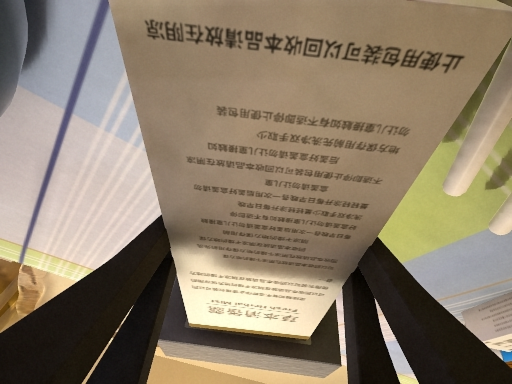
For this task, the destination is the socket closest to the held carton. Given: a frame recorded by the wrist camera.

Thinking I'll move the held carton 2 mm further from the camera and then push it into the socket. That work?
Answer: Yes. It's already straight, so go ahead.
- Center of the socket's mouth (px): [251, 301]
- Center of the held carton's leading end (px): [251, 301]
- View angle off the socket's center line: 21°
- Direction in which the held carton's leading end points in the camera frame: [-0.08, 0.70, 0.71]
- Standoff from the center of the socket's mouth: 5 mm
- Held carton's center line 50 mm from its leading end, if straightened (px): [260, 255]
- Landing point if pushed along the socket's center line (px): [251, 305]
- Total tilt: 2°
